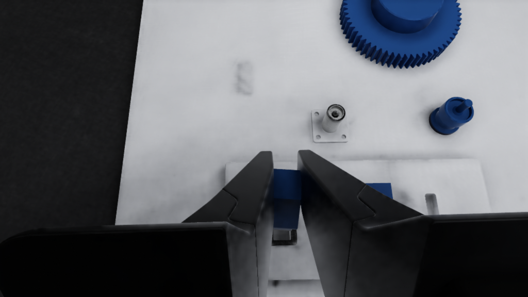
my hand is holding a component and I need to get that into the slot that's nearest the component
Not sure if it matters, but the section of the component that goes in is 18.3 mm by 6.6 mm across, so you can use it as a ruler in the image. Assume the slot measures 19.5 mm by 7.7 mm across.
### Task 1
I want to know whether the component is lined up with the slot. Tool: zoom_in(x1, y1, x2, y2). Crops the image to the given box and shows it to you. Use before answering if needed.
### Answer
zoom_in(240, 150, 350, 260)
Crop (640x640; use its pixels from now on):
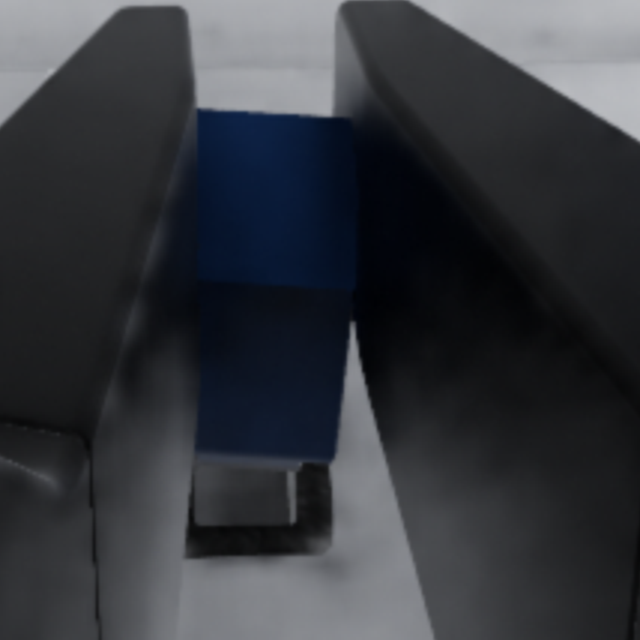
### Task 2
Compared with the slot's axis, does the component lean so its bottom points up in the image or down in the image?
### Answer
Down
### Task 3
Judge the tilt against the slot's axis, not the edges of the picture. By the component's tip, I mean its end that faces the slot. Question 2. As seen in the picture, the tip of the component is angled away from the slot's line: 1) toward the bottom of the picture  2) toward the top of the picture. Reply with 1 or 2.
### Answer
1
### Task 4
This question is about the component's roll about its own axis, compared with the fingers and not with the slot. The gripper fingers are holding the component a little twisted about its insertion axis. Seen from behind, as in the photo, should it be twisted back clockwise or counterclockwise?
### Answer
Counterclockwise
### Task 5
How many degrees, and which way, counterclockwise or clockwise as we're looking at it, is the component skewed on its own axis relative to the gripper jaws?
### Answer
6 degrees clockwise
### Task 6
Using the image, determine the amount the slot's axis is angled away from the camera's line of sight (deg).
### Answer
7°
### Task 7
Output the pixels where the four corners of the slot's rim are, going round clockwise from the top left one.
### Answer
(187,260), (288,258), (298,525), (193,527)
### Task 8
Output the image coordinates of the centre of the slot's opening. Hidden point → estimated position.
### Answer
(241,389)
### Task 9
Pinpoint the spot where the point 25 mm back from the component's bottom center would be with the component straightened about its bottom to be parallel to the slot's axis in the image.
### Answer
(278,260)
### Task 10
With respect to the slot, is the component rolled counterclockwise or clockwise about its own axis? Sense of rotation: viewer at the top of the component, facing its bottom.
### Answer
Clockwise
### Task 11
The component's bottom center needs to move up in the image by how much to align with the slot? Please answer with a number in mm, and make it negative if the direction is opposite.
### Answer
-2.1
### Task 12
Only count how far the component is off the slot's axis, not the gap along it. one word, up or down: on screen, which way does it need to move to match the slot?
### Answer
down
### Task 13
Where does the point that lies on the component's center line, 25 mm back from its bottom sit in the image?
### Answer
(271,205)
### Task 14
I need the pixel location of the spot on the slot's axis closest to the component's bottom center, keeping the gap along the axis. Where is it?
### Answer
(253,360)
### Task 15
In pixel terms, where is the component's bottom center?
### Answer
(254,328)
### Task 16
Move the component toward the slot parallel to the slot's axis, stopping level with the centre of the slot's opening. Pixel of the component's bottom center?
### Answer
(242,360)
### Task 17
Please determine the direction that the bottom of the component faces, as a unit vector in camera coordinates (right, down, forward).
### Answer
[0.02, 0.43, 0.90]
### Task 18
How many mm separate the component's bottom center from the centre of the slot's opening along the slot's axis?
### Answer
Can't tell exactly from nearly end-on: probably 14 to 30 mm. A look from the side would help.
